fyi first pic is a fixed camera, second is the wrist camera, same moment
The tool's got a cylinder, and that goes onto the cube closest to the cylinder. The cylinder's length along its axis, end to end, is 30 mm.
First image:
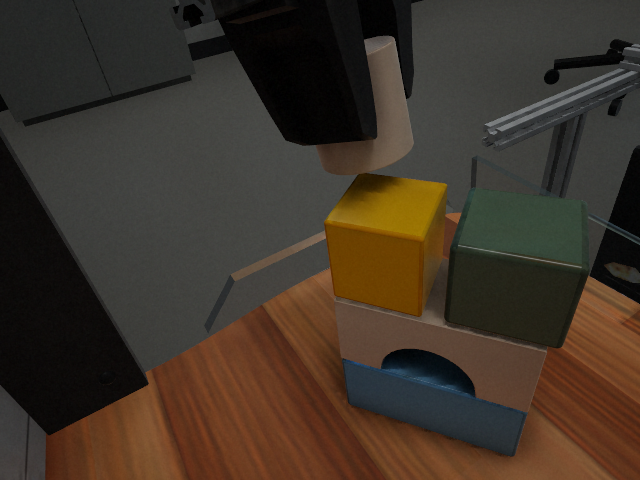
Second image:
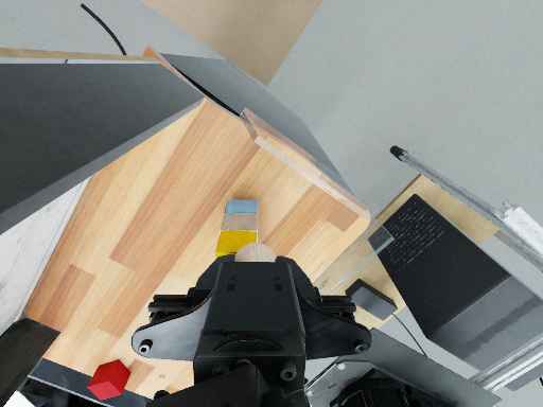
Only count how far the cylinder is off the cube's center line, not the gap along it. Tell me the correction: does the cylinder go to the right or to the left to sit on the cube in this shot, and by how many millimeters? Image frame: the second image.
To the left, 13.4 millimeters
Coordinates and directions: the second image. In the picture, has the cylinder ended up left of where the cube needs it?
No
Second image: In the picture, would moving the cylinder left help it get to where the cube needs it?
Yes
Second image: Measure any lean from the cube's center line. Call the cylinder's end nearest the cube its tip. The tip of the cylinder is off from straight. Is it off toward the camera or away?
away
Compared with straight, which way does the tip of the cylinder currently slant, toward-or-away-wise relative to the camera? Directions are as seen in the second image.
Away from the camera
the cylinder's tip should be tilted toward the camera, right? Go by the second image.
yes
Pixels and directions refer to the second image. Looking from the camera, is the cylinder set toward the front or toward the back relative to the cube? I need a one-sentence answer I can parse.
It is set toward the front.
